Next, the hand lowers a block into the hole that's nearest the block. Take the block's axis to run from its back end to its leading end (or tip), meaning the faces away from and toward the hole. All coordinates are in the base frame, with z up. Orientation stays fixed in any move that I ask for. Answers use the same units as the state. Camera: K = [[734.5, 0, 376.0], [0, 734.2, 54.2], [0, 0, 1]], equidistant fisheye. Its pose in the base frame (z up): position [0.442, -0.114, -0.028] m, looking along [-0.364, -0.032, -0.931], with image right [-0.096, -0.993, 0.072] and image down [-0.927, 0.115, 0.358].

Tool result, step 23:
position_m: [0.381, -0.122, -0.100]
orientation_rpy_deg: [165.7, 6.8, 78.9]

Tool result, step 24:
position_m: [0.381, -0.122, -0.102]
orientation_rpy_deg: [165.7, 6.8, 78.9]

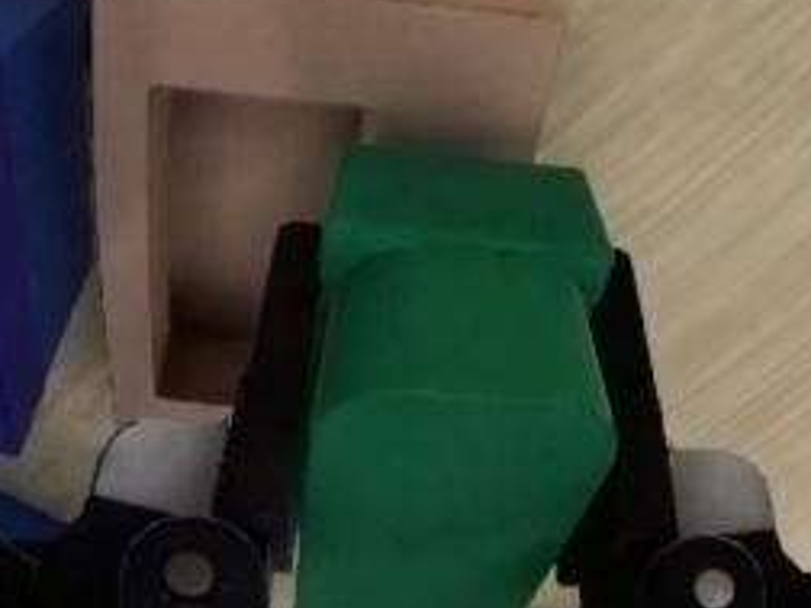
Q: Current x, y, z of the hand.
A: [0.381, -0.122, -0.102]
